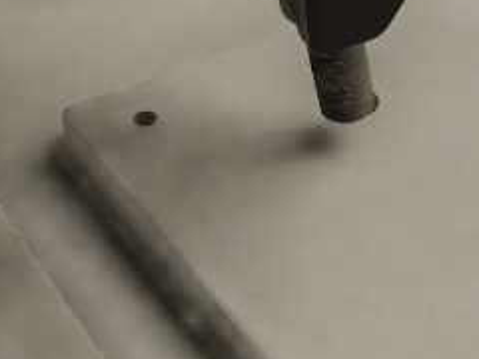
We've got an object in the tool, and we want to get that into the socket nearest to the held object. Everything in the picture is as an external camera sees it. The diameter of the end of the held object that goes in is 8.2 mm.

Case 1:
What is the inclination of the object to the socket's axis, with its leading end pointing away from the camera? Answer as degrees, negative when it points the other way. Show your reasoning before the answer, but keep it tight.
If it were straight, the object would be seen about 54° from end-on
It's seen about 46° from end-on
Its upper end leans 54 - 46 = 8° nearer to the camera, so its leading end points further from the camera
Answer: 8

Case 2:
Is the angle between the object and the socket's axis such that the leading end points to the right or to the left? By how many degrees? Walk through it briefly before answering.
Leading end at [347, 105]
10 mm back along its center line: [337, 56]
If it were straight, that would be at [349, 49]
The difference has a component of 11.6 px to the left
At about 7.0 px/mm, that's 11.6 / 7.0 = 1.7 mm
Its upper end leans asin(1.7 / 10) = 10° that way, so its leading end points to the right
Answer: 10° right

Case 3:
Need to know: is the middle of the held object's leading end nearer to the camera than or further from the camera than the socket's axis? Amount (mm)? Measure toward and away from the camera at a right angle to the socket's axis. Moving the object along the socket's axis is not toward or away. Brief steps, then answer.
Leading end at [347, 105], socket at [350, 100]
Gap along the axis ≈ 5.5 mm
Pushed straight in, it lands at [346, 134]
Its miss has a component of 34.2 px nearer to the camera
Scale that way ≈ 3.89 px/mm
Offset = 34.2 / 3.89 = 8.8 mm
Answer: 8.8 mm nearer

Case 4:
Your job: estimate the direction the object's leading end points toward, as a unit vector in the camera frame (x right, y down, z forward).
[0.14, 0.65, 0.74]

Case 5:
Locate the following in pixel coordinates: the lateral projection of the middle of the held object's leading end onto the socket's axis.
[351, 72]
